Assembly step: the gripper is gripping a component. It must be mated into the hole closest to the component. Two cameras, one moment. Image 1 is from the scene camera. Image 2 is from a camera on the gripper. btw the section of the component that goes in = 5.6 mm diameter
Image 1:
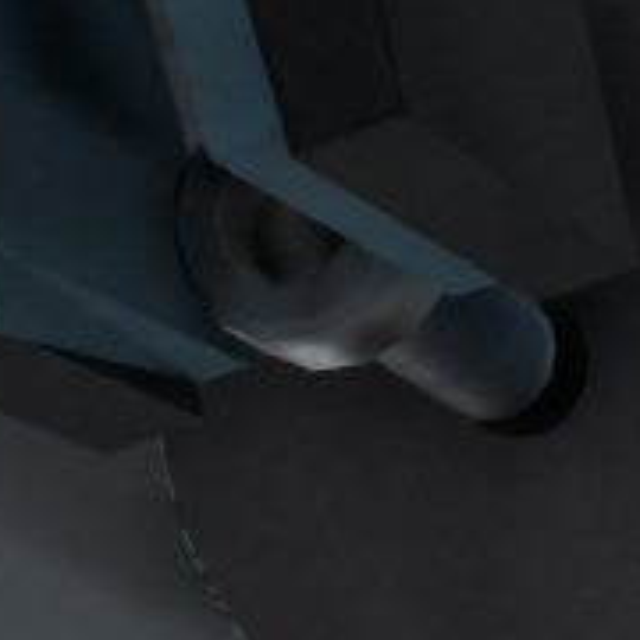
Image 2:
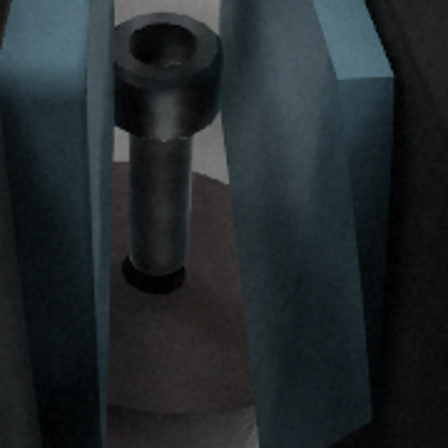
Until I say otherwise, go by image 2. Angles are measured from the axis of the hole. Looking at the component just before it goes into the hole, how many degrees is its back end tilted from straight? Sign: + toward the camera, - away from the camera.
+8.3°
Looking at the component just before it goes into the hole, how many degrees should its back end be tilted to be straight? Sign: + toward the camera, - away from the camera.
-8.3°
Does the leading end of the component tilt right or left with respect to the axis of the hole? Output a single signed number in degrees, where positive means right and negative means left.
7.8
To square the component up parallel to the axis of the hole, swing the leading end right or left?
Left
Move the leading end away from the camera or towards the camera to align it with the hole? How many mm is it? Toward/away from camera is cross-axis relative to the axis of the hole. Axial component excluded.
0.2 mm away
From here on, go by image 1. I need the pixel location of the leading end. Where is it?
[495, 357]
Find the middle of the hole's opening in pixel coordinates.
[519, 363]
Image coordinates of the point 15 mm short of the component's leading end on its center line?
[379, 277]
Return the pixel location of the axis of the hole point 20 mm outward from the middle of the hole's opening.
[306, 339]
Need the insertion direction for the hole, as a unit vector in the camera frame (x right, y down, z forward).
[0.40, 0.05, 0.92]
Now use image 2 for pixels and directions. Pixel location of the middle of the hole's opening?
[153, 271]
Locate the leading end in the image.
[158, 256]
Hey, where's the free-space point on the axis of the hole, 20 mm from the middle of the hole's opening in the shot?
[194, 107]
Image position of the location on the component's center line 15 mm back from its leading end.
[161, 145]
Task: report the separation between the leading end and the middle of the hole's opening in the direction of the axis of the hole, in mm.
2.3
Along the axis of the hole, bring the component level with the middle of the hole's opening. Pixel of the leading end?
[154, 272]
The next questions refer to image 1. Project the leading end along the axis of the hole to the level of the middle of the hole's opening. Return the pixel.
[517, 359]
